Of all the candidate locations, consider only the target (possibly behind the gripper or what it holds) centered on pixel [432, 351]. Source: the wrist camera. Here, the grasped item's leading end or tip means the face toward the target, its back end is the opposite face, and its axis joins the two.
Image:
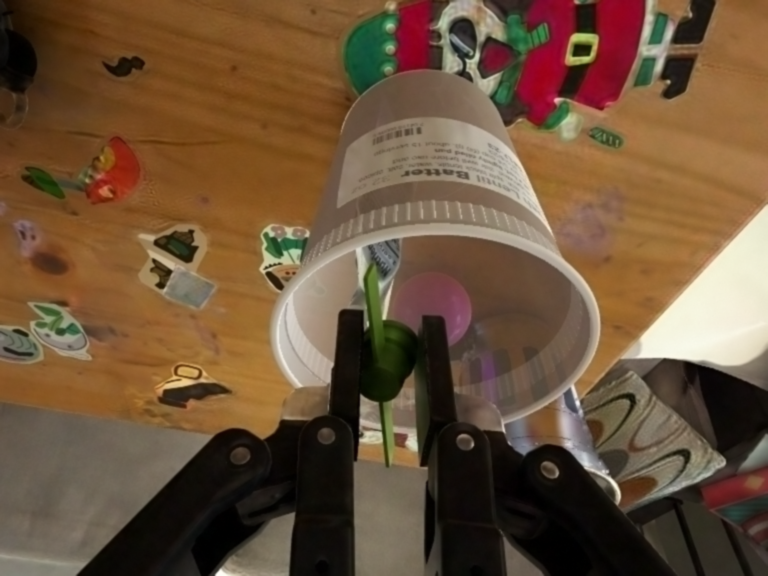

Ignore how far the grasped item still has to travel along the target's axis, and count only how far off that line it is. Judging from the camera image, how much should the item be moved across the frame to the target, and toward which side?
13.7 mm toward the right
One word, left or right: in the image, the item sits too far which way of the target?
left
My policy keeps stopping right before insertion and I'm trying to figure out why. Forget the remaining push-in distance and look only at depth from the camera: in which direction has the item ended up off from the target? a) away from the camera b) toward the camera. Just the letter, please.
b
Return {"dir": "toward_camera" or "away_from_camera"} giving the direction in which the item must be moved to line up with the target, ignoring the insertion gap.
{"dir": "away_from_camera"}
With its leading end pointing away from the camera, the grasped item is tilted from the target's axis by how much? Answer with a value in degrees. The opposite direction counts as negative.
+16
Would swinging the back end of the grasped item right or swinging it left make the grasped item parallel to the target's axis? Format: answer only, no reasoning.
right
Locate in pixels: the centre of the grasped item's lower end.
(390, 344)
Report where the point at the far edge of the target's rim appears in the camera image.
(431, 432)
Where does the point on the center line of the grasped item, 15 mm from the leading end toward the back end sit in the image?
(381, 374)
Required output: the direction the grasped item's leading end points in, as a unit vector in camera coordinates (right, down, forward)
[0.19, -0.48, 0.85]
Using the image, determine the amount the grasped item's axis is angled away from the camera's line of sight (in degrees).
36°
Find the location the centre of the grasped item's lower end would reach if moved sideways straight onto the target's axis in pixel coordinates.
(434, 397)
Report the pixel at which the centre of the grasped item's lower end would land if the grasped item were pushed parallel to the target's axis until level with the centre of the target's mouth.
(391, 297)
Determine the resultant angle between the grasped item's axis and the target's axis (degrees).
19°
